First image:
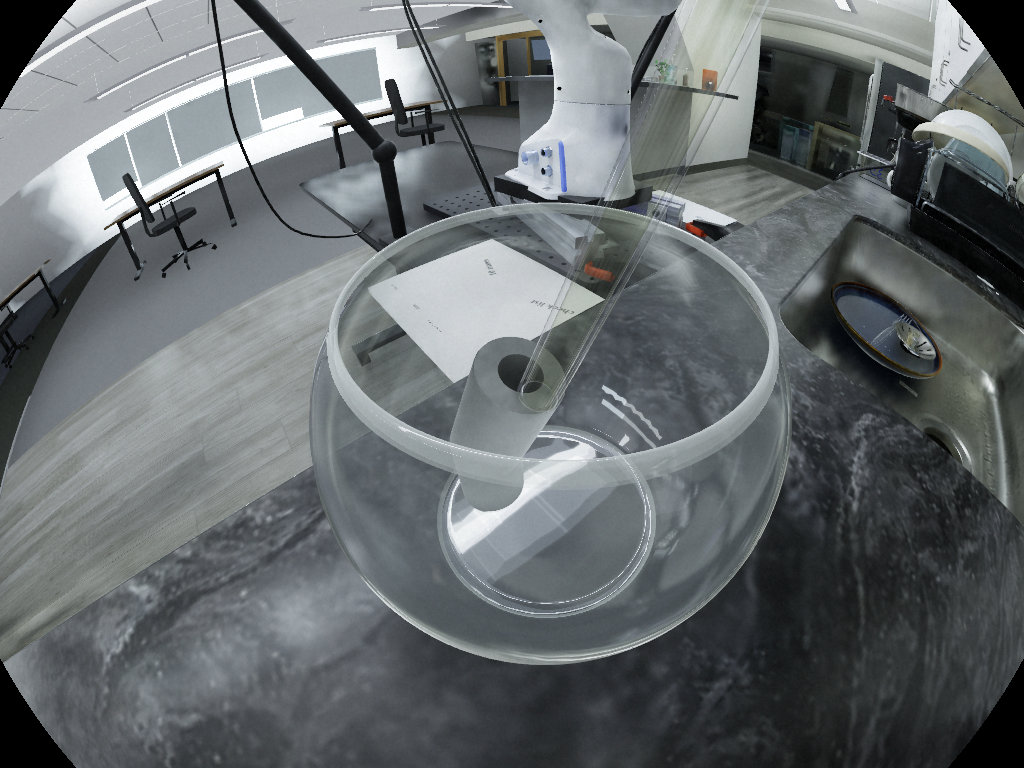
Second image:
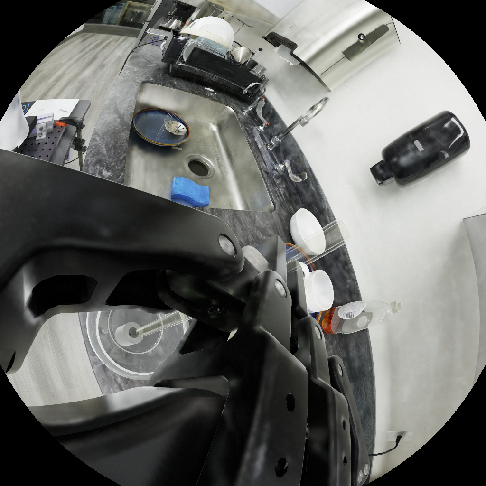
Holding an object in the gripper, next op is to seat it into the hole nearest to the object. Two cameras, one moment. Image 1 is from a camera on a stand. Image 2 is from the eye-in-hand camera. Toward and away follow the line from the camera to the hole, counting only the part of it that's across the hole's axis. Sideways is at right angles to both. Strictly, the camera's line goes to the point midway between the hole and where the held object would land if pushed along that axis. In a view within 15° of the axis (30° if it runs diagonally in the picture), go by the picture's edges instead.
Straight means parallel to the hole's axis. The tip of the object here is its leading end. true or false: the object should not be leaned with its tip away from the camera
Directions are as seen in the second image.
true
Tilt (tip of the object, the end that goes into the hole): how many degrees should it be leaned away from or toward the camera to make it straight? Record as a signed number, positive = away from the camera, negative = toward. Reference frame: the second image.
-2°
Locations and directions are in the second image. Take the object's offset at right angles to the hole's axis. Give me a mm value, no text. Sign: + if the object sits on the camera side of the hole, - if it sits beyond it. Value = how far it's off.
-7.4
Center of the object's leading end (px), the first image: x=537, y=395
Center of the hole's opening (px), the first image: x=521, y=372
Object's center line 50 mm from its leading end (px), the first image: x=628, y=213
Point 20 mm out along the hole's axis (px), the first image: x=547, y=318
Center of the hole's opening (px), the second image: x=133, y=332
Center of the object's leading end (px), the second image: x=140, y=332
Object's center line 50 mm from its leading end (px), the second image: x=157, y=325
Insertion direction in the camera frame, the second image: [-0.76, 0.49, 0.44]
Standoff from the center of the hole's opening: 0.0012 m
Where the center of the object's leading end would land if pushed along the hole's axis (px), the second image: x=139, y=332
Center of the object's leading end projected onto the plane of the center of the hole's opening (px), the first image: x=536, y=397
